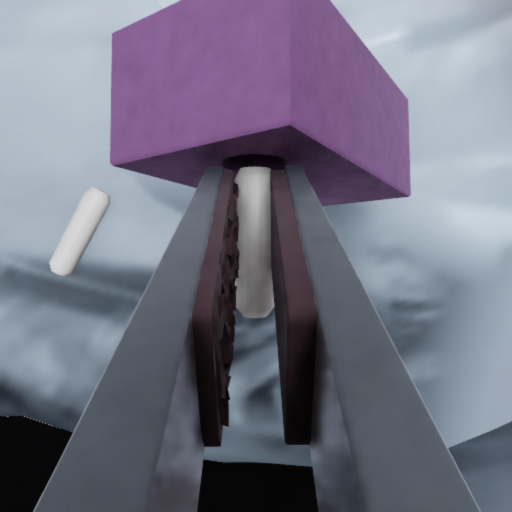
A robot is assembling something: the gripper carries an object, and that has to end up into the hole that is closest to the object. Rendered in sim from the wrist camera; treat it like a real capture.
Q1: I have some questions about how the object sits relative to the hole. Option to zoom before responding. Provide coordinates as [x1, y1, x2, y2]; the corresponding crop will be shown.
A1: [130, 130, 340, 340]
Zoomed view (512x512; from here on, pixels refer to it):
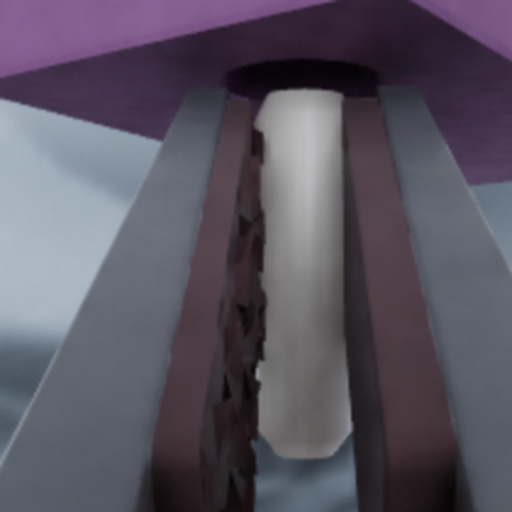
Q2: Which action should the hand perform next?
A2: Tilt the object's tail end 6.5 deg closer to the camera, pivoting on its leading end. Then guide it straight in.
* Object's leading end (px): (305, 89)
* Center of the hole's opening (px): (302, 83)
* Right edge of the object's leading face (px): (348, 89)
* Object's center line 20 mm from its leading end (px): (304, 313)
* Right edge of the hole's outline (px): (386, 82)
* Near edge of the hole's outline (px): (302, 58)
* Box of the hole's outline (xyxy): [219, 58, 386, 103]
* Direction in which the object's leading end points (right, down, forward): [0.00, -1.00, -0.05]
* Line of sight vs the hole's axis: 74.7 deg
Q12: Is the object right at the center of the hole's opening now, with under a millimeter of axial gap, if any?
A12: Yes
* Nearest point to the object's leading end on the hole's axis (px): (302, 89)
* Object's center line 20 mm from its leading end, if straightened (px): (306, 313)
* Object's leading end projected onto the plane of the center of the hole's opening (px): (305, 83)
